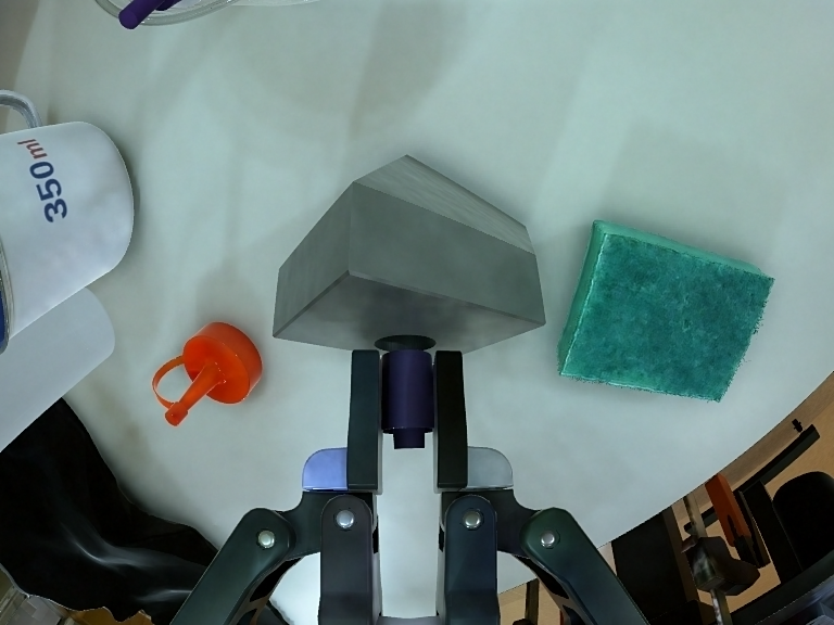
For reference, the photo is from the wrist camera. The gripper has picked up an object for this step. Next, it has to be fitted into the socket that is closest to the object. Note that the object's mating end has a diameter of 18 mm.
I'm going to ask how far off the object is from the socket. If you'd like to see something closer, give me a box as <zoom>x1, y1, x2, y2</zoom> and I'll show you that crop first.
<zoom>300, 310, 460, 470</zoom>
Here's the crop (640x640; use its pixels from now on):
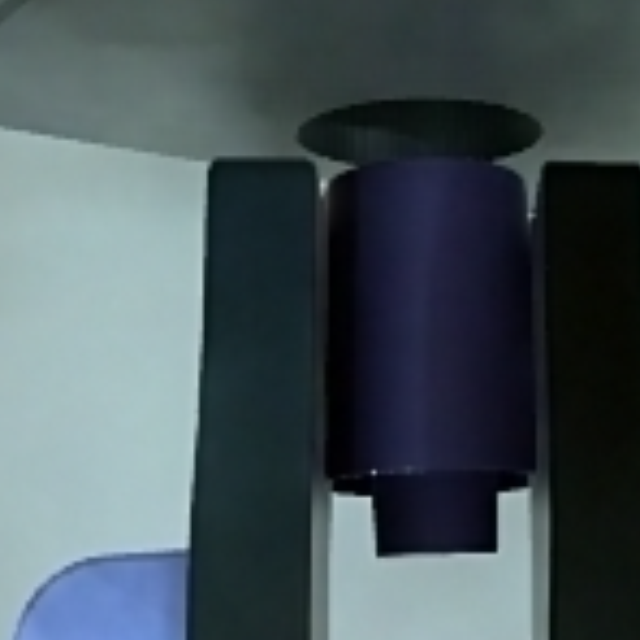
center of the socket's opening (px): [419, 136]
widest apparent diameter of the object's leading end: 203 px
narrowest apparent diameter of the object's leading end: 56 px
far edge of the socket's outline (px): [420, 169]
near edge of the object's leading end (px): [424, 154]
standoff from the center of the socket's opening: 0.32 cm
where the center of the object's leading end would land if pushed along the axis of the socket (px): [424, 144]

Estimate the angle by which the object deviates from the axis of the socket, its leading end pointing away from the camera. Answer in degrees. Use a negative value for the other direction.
1.2

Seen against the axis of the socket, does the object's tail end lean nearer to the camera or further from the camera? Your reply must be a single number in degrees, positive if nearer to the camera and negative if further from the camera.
1.2

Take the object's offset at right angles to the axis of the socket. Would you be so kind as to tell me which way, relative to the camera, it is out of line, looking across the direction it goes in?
Away from the camera

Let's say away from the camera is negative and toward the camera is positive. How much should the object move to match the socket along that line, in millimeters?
+2.3 mm
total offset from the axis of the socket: 0.23 cm
